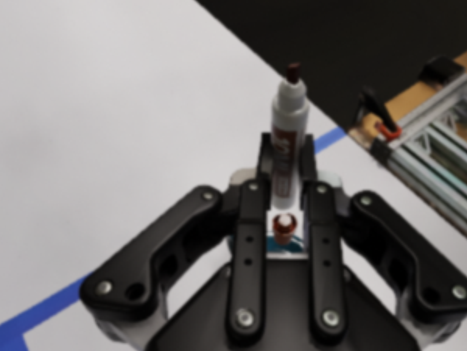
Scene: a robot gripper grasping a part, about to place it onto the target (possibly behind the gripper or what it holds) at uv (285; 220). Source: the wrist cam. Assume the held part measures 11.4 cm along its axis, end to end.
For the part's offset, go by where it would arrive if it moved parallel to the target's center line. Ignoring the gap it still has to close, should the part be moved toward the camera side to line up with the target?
Yes

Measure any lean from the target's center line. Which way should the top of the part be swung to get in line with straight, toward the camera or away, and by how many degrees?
Away from the camera, 3°

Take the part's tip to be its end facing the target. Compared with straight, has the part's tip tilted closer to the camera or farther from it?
Farther from the camera.

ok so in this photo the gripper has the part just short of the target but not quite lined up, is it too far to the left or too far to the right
too far to the left

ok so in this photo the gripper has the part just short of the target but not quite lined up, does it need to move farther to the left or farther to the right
farther to the right
